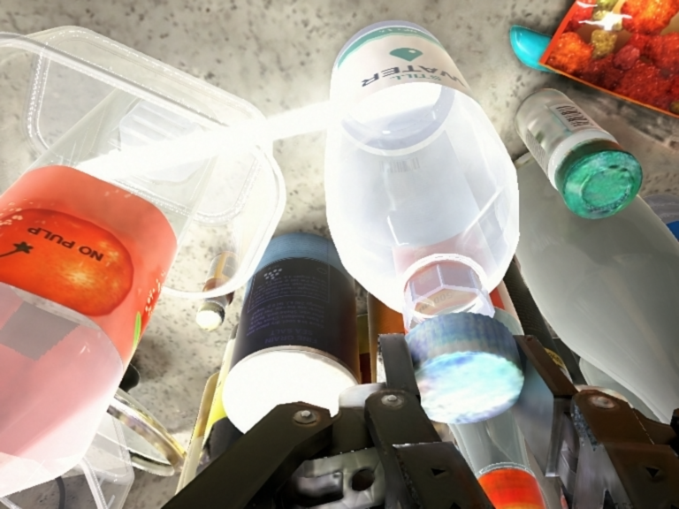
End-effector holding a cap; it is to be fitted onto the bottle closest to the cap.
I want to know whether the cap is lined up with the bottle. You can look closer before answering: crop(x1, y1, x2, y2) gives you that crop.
crop(370, 260, 550, 440)
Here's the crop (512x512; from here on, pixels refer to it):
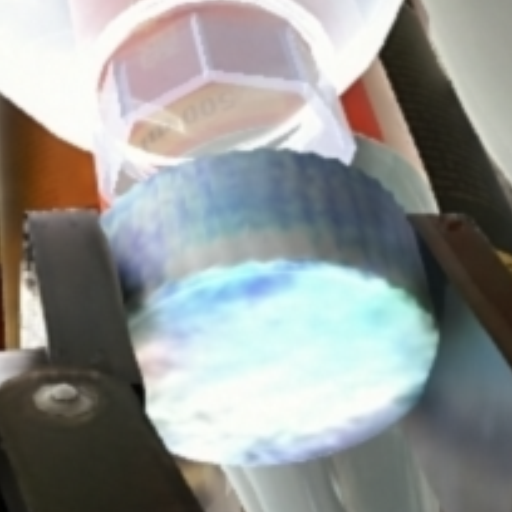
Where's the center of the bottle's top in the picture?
[226, 170]
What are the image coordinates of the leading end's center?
[245, 257]
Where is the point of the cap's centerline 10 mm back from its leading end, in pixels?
[259, 338]
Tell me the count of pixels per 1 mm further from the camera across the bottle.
7.1
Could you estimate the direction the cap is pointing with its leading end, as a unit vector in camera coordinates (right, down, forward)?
[0.01, -0.65, 0.76]
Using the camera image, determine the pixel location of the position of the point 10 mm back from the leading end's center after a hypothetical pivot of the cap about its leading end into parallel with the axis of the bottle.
[262, 329]
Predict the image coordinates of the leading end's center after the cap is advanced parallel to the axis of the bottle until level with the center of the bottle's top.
[223, 170]
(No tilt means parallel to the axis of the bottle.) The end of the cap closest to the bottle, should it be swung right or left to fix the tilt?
It should be swung left.
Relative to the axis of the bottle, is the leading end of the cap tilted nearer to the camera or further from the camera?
nearer
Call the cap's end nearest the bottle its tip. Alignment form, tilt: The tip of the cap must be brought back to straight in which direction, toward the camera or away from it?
The tip must be brought back 7° away from the camera.
